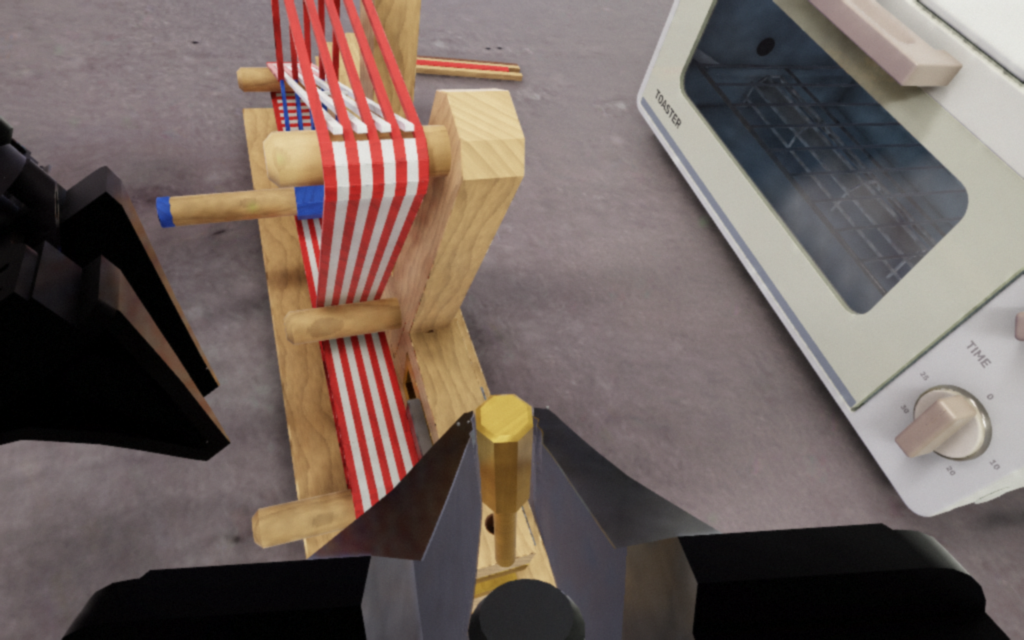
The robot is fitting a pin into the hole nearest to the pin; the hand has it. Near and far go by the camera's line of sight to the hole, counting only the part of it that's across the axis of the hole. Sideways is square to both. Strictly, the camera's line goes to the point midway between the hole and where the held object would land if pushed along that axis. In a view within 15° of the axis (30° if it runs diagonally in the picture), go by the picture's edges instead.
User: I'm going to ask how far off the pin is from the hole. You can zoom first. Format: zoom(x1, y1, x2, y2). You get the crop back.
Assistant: zoom(430, 450, 620, 640)
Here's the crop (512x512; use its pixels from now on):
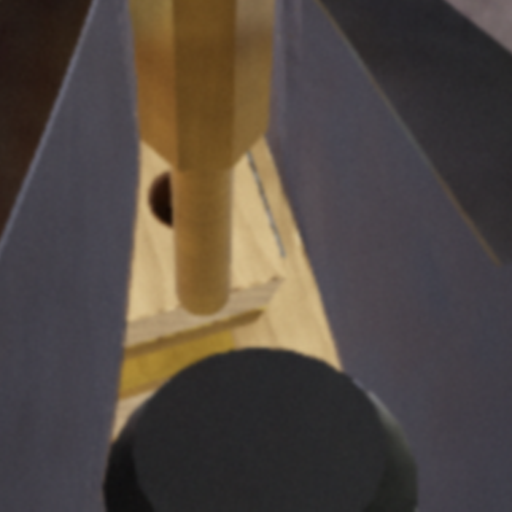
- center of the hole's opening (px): (177, 198)
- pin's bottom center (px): (203, 293)
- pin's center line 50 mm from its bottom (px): (201, 71)
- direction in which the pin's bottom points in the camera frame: [0.00, 0.67, 0.75]
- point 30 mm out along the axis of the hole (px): (224, 103)
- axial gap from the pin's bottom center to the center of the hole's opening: 27.7 mm
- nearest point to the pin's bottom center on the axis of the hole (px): (220, 111)
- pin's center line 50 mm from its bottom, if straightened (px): (312, 105)
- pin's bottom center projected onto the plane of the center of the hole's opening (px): (159, 367)

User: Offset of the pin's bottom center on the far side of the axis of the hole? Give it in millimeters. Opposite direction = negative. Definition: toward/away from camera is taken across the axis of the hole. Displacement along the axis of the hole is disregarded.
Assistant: -19.5

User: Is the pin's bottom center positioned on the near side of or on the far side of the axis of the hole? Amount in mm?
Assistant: near side, 19.5 mm

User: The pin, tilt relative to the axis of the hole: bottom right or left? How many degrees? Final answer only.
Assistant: right, 11.3°

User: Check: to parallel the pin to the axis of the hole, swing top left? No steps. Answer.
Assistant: no
